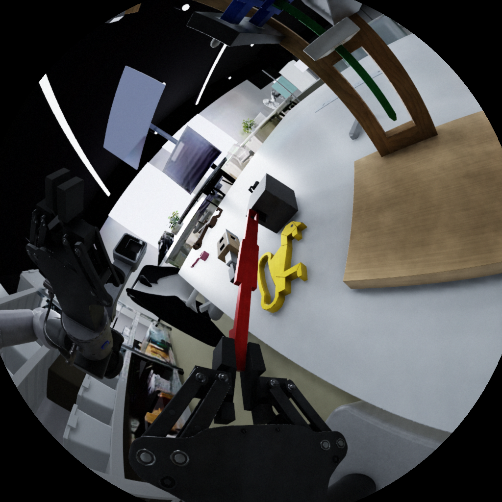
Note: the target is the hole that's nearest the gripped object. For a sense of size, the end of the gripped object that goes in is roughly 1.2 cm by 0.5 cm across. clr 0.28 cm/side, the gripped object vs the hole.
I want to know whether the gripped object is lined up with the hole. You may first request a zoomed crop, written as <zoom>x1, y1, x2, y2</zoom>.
<zoom>190, 170, 290, 270</zoom>
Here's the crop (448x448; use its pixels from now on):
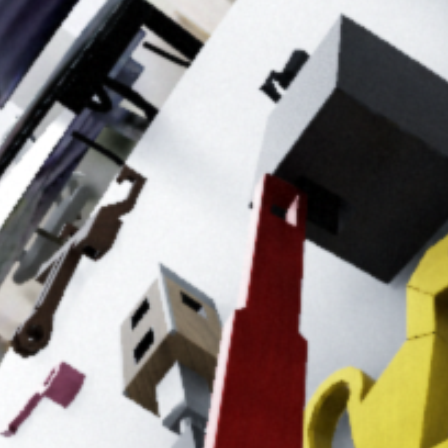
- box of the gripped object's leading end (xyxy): [261, 169, 303, 196]
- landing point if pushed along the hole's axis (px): (283, 178)
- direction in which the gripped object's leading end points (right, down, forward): [0.06, -0.67, 0.74]
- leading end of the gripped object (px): (282, 183)
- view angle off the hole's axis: 33°
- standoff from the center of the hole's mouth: 2 mm
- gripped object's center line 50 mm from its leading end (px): (268, 309)
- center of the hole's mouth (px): (318, 205)

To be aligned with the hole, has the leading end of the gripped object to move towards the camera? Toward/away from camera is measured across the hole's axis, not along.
no

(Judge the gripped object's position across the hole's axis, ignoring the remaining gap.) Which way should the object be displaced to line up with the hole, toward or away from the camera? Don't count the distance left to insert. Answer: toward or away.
away

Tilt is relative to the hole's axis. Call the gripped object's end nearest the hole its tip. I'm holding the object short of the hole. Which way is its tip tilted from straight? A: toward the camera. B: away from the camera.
B

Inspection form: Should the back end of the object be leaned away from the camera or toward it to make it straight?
The back end should be leaned 2° away from the camera.

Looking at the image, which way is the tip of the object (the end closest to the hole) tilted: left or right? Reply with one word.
left

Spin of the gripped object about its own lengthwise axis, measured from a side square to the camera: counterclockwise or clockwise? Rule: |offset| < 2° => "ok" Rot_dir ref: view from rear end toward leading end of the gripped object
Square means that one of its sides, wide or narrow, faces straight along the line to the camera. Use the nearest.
clockwise
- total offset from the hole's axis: 12 mm
